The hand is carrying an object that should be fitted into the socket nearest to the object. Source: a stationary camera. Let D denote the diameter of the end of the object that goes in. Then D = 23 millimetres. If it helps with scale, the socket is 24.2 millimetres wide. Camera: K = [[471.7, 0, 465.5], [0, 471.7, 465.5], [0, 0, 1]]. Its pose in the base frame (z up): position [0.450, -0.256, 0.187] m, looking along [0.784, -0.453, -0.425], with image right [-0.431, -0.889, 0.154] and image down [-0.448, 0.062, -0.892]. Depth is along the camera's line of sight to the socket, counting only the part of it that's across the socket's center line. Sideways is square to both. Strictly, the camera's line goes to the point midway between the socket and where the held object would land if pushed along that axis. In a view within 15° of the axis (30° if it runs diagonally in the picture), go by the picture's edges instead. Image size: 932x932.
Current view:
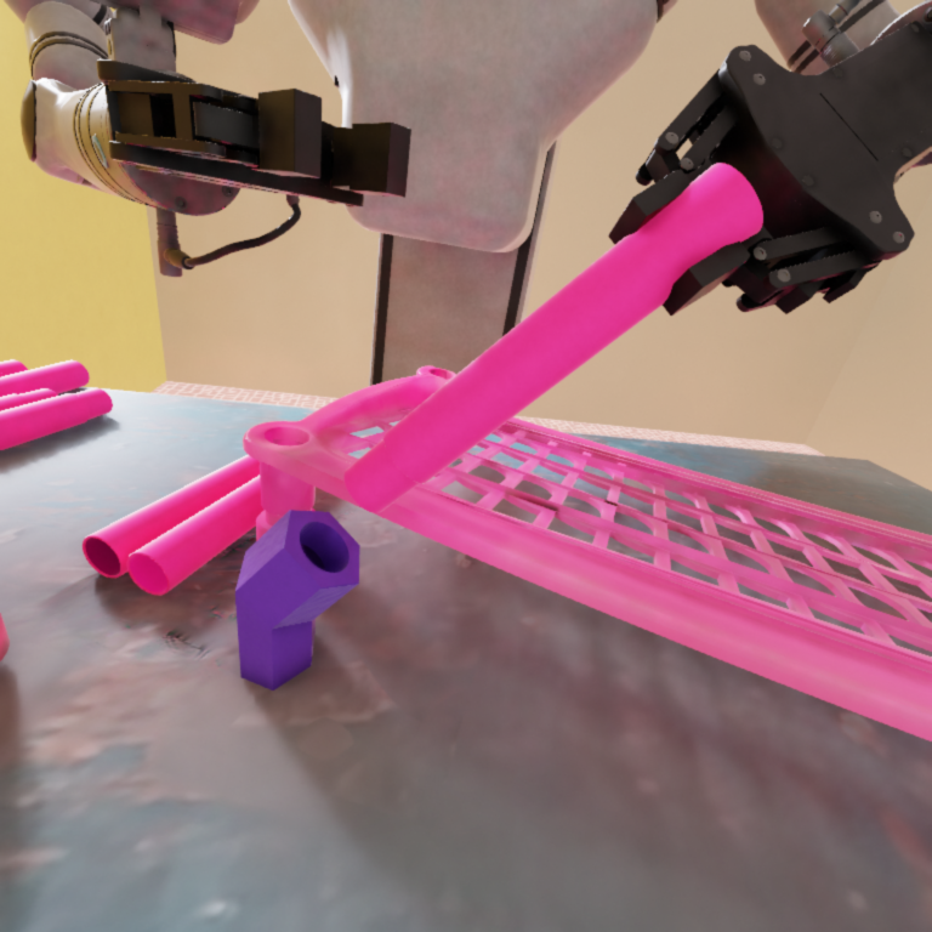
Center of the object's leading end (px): (363, 491)
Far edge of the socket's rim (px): (338, 534)
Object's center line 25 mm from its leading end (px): (407, 456)
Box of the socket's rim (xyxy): [299, 521, 349, 572]
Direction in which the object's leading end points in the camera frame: [-0.77, 0.57, 0.28]
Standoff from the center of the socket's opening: 23.5 mm
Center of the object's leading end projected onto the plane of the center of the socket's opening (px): (328, 522)
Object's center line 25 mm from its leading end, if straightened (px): (404, 454)

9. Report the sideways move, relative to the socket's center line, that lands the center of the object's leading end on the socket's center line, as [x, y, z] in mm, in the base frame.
[-13.2, 3.7, -2.7]

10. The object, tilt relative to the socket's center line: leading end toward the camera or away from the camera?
Toward

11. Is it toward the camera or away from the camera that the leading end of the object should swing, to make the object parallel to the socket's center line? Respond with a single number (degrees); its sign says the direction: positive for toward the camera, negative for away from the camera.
-3.8

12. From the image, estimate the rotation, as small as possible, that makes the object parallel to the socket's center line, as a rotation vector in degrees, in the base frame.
[-5, 0, -2]

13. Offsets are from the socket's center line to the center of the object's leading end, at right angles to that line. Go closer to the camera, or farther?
Closer.

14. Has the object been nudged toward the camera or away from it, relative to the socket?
Away from it

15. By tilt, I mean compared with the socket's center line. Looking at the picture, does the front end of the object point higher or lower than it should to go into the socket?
higher

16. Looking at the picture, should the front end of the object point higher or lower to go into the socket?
lower
